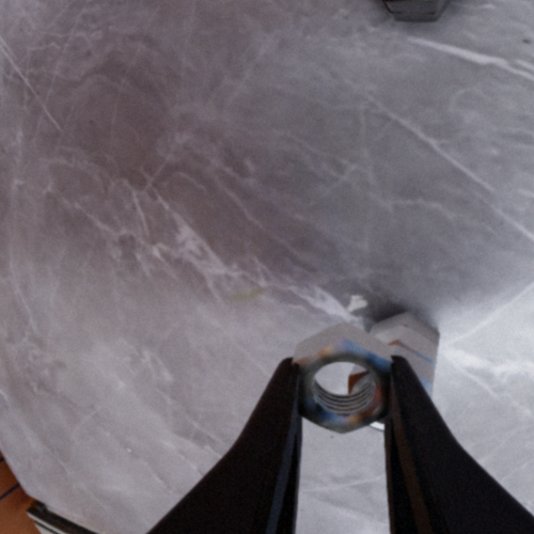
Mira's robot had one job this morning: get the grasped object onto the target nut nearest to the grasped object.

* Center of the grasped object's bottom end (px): (342, 367)
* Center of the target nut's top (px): (387, 402)
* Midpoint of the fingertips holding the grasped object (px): (343, 373)
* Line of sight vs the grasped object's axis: 27.6°
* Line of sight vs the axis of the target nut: 37.5°
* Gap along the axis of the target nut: 9 mm
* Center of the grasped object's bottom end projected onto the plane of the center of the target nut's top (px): (351, 351)
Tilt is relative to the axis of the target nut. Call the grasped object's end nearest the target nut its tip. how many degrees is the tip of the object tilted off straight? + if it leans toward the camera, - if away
-8.8°
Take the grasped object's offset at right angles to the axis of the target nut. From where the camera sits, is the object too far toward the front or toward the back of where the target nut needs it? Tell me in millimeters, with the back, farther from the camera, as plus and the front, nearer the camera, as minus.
-13 mm
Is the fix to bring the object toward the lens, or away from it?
Away from the lens, 13 mm.
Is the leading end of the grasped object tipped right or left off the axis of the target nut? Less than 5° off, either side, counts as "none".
Left
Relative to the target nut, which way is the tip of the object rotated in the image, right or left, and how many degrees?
Left, 13.5 degrees
